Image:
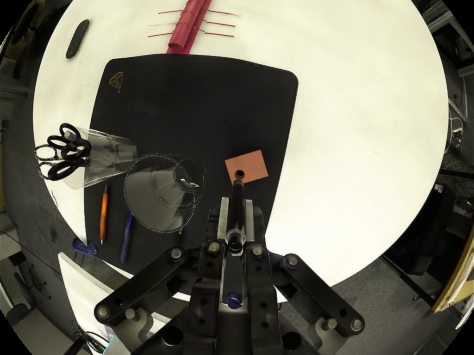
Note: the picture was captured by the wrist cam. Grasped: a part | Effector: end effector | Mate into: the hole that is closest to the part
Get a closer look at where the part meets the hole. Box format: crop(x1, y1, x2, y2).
crop(190, 150, 290, 250)
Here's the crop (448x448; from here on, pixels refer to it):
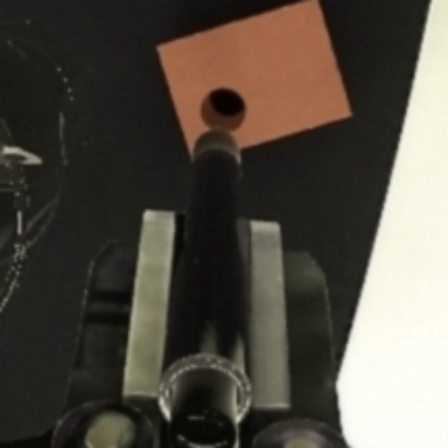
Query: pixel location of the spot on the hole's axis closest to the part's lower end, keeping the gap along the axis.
[220, 117]
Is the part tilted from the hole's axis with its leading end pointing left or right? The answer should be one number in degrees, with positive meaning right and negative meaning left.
-2
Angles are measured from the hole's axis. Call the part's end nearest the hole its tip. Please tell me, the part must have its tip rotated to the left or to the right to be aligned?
To the right.
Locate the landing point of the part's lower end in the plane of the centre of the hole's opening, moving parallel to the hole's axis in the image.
[220, 126]
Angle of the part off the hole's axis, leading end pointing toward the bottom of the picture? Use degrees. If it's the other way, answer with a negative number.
-5
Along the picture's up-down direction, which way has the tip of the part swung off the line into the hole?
Upward
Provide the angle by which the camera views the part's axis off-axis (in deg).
13
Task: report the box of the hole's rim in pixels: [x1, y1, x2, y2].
[200, 88, 245, 133]
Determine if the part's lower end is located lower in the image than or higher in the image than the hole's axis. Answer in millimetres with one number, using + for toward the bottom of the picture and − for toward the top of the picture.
+4.1
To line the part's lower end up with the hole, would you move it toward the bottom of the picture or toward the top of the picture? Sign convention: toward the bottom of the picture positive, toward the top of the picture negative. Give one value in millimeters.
-4.1
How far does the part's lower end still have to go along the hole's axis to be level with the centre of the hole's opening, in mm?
Hard to tell when looking along the axis: about 4 to 27 mm. A look from the side would help.
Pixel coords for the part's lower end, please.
[217, 133]
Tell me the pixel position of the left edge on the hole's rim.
[200, 110]
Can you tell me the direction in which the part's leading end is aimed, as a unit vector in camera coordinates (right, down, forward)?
[0.02, -0.21, 0.98]
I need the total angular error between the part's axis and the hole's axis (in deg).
6
